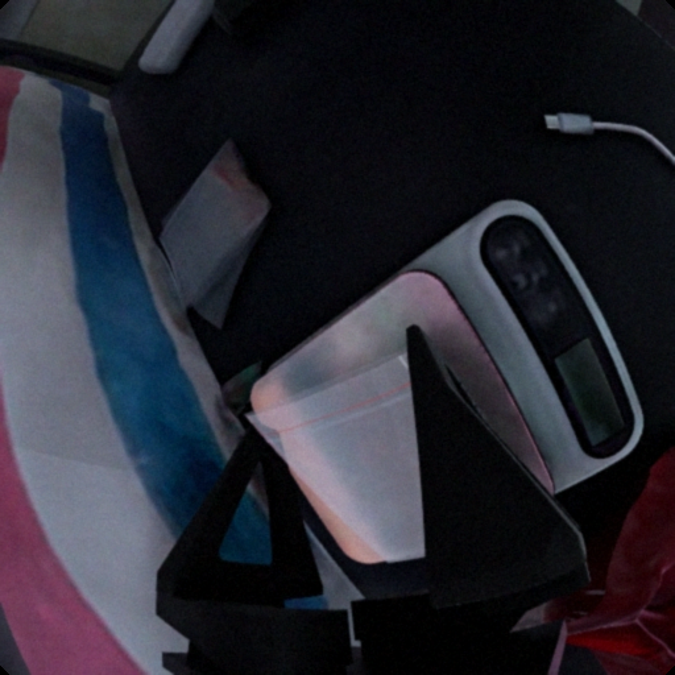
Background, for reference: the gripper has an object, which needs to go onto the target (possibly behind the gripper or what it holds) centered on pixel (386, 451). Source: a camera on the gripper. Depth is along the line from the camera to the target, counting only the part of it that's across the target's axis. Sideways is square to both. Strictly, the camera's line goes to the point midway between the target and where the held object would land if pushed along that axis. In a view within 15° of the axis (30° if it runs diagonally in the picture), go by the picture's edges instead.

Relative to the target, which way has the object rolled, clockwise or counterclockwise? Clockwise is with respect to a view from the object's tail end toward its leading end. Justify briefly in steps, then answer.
Across its leading end, its midline runs from (326, 504) to (488, 447)
Matched to the target, that would run from (327, 506) to (487, 445)
So it's rolled about 2° clockwise
Answer: Clockwise
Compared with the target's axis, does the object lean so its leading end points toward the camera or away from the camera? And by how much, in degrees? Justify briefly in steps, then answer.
Leading end at (398, 482)
10 mm back along its center line: (394, 500)
If it were straight, that would be at (390, 495)
The difference has a component of 2.7 px away from the camera
At about 2.01 px/mm, that's 2.7 / 2.01 = 1.3 mm
Its tail end leans asin(1.3 / 10) = 7° that way, so its leading end points toward the camera
Answer: 7° toward
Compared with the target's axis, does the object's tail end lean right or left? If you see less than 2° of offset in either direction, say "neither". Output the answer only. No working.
Right
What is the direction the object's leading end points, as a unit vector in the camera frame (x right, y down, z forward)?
[0.29, -0.35, 0.89]
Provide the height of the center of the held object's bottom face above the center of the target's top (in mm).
18.5
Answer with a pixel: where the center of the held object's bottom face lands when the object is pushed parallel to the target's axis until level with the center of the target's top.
(410, 462)
